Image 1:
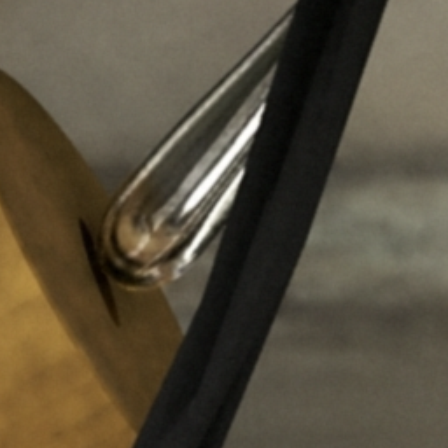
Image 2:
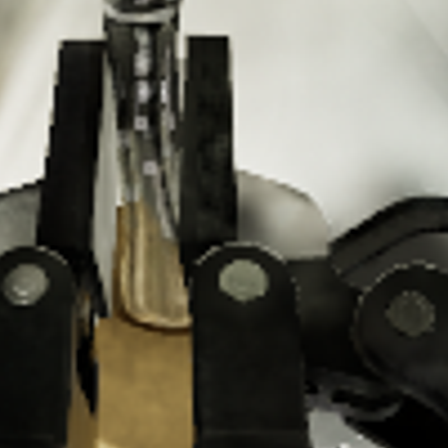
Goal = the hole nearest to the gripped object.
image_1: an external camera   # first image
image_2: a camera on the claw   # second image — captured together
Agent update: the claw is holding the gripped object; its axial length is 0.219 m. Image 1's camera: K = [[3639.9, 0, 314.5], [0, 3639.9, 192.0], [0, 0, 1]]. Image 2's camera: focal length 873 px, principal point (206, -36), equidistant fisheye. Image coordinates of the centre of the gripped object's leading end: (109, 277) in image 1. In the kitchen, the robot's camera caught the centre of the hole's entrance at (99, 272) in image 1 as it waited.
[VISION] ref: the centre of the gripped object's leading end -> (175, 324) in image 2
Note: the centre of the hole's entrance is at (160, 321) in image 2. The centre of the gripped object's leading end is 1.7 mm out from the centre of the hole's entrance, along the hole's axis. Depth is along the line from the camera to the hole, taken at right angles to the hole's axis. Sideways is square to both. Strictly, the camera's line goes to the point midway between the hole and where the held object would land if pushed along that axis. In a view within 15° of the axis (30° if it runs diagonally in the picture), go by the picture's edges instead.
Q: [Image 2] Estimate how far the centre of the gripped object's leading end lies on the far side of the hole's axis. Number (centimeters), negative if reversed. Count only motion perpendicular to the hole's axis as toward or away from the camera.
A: -0.01
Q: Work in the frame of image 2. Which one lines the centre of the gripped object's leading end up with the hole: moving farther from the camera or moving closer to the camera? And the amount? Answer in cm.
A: 0.01 cm farther
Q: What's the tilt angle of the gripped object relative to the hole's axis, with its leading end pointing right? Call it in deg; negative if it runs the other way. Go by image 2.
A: 14
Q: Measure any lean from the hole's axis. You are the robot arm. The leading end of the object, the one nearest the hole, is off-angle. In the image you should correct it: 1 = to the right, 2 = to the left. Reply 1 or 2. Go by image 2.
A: 2
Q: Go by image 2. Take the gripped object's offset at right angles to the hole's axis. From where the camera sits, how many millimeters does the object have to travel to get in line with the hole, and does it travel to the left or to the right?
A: 3.4 mm, to the left
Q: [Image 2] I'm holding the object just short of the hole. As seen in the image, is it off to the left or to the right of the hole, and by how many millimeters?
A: To the right, 3.4 mm
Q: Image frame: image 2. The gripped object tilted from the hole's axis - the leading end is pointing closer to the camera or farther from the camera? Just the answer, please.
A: Farther
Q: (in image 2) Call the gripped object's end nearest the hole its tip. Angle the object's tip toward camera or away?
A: toward
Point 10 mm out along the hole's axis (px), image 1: (155, 241)
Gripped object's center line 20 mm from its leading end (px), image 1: (194, 177)
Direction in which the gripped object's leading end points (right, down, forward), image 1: [-0.65, 0.76, 0.05]
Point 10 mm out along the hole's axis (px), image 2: (172, 299)
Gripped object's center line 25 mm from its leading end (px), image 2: (169, 278)
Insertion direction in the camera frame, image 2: [-0.30, 0.80, 0.52]
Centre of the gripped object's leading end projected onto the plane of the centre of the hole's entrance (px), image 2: (173, 328)
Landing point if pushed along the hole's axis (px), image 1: (100, 282)
